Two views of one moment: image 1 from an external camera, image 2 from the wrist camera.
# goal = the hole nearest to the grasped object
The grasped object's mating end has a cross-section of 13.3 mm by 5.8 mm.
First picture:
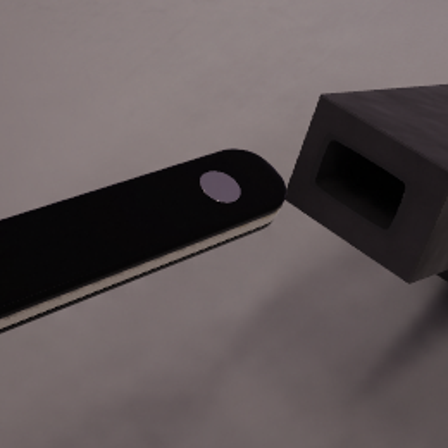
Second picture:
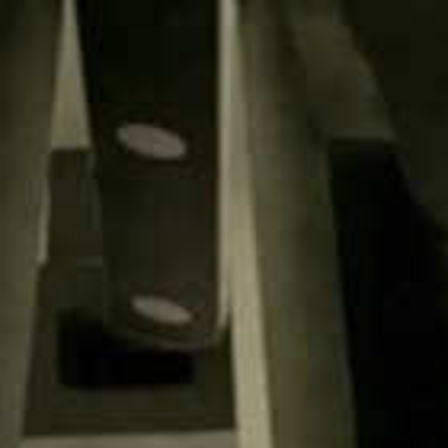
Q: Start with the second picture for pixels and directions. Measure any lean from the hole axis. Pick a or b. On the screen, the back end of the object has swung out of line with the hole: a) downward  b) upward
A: b

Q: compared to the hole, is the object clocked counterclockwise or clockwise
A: clockwise

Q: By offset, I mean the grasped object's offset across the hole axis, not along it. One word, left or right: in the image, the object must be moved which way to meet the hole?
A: left
